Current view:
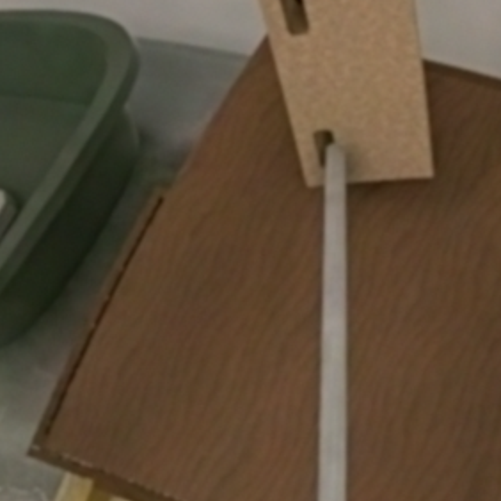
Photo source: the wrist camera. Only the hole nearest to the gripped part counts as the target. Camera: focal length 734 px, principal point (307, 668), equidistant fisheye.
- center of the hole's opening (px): (326, 149)
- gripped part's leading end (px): (335, 161)
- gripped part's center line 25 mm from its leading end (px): (335, 203)
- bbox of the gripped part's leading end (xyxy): [326, 143, 344, 179]
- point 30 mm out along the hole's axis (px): (322, 196)
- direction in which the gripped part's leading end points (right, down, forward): [0.03, -0.96, 0.27]
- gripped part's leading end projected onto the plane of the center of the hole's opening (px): (336, 154)
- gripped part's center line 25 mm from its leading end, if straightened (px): (333, 202)
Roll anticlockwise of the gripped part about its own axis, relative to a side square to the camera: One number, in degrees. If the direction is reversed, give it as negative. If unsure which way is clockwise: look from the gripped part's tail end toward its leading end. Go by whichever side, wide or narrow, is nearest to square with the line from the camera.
1
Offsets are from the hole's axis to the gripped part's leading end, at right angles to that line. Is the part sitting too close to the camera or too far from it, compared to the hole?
Too far
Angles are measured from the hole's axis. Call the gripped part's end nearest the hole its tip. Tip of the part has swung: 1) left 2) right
1
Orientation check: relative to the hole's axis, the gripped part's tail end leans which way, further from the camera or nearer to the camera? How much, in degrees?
2 deg further
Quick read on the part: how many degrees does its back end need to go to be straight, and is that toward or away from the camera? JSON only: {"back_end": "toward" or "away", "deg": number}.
{"back_end": "toward", "deg": 2}
